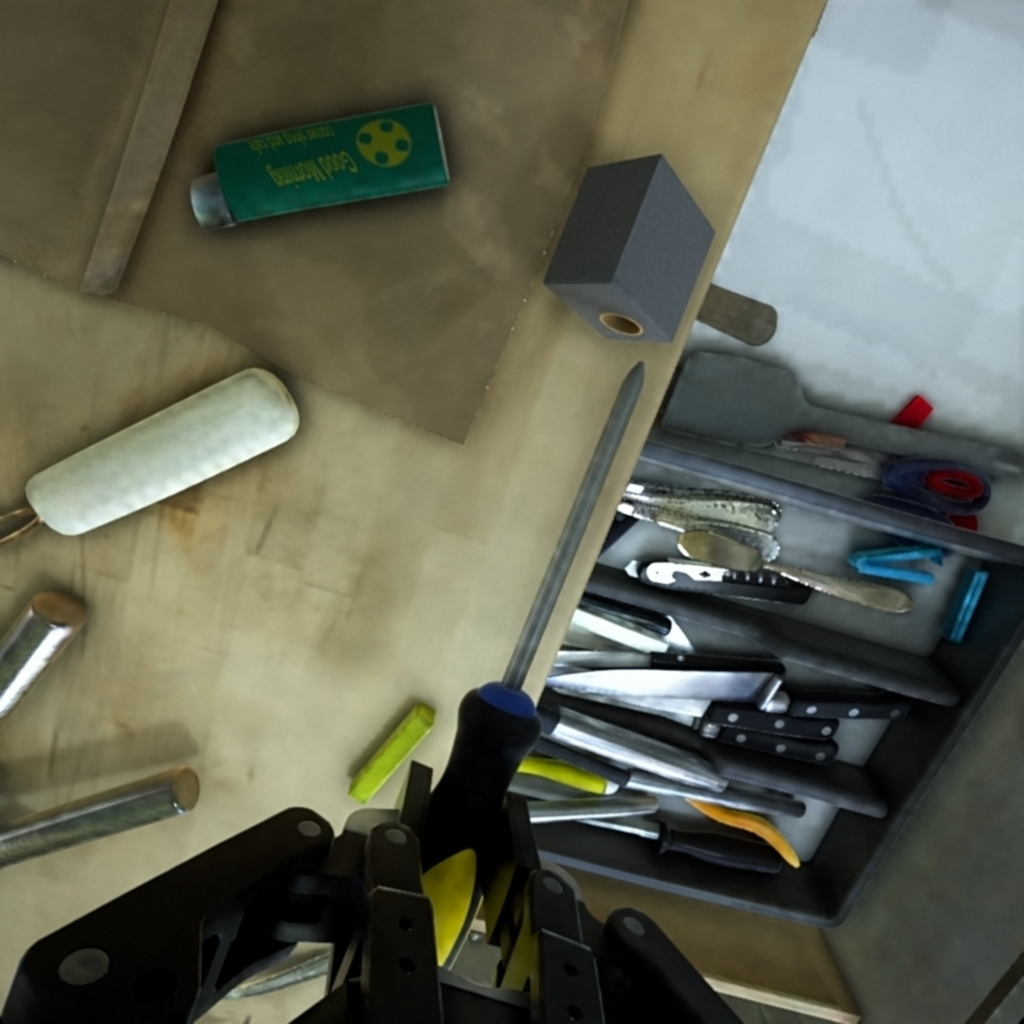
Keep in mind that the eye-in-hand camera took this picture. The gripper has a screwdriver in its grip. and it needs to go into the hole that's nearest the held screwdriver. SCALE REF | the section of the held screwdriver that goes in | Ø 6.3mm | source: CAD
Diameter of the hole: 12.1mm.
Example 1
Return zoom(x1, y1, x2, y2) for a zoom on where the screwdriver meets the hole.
zoom(540, 260, 730, 450)
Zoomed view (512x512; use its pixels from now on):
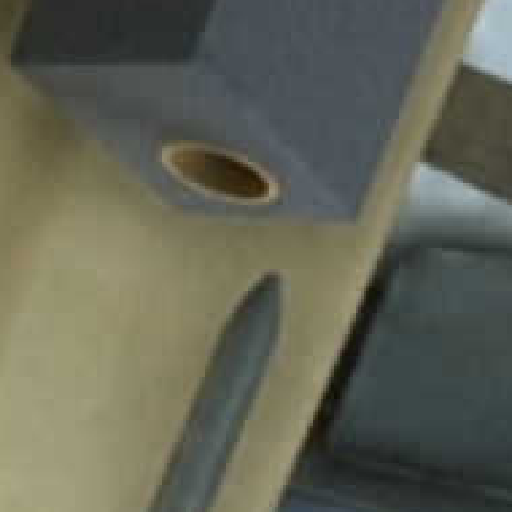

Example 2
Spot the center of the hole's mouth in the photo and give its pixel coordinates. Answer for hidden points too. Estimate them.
(218, 173)

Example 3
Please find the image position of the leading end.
(275, 274)

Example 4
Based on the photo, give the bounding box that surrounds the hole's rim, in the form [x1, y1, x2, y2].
[167, 147, 270, 199]

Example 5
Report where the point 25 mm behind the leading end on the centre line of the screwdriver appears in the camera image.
(189, 488)

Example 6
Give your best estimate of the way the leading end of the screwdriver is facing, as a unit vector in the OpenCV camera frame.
[0.37, -0.93, 0.01]

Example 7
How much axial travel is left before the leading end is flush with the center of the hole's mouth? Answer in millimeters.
10 mm

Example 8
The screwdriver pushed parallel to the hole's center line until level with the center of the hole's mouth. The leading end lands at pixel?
(309, 187)

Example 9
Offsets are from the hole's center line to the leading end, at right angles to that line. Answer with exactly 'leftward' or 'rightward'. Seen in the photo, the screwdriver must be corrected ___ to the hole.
leftward

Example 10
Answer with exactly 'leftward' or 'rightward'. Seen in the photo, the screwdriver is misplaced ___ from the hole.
rightward

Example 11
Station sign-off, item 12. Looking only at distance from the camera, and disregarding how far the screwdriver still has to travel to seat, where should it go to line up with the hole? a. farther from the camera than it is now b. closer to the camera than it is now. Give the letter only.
a

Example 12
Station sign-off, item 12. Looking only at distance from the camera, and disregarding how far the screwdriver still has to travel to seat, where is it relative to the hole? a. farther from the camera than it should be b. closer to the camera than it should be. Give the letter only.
b

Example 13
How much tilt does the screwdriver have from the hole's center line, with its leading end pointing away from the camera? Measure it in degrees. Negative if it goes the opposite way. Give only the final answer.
0

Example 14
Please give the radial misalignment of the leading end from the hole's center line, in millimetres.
11 mm
